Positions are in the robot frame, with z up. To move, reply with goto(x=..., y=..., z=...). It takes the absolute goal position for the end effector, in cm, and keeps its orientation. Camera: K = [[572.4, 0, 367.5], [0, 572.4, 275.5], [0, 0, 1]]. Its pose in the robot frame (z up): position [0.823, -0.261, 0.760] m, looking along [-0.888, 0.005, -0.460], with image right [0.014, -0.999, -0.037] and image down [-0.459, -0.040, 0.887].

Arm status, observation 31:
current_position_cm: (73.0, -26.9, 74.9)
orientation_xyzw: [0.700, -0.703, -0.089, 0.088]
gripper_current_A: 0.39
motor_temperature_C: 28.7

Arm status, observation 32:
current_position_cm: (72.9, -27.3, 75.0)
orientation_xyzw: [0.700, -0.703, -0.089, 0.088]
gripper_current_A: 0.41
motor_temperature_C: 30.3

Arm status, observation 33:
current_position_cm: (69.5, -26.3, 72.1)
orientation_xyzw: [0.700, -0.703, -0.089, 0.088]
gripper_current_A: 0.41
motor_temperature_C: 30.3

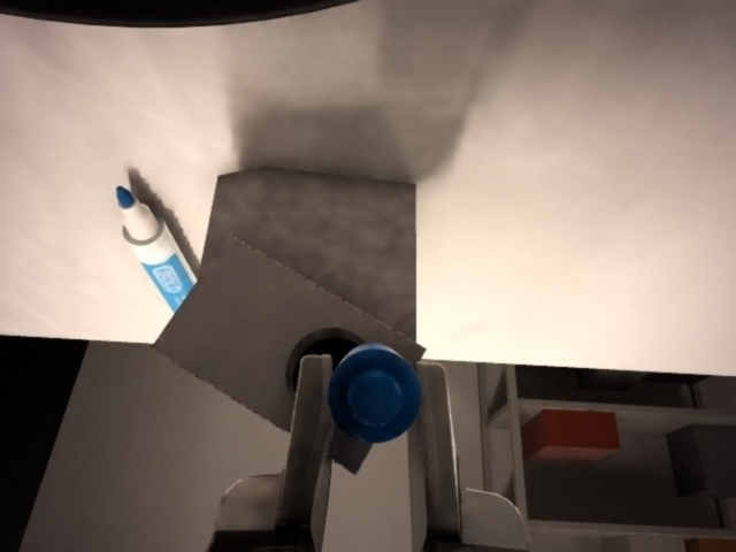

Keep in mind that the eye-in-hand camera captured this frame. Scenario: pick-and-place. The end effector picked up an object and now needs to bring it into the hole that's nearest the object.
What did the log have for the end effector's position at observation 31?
(73.0, -26.9, 74.9)

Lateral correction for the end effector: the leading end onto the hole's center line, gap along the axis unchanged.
goto(x=69.5, y=-25.3, z=72.0)
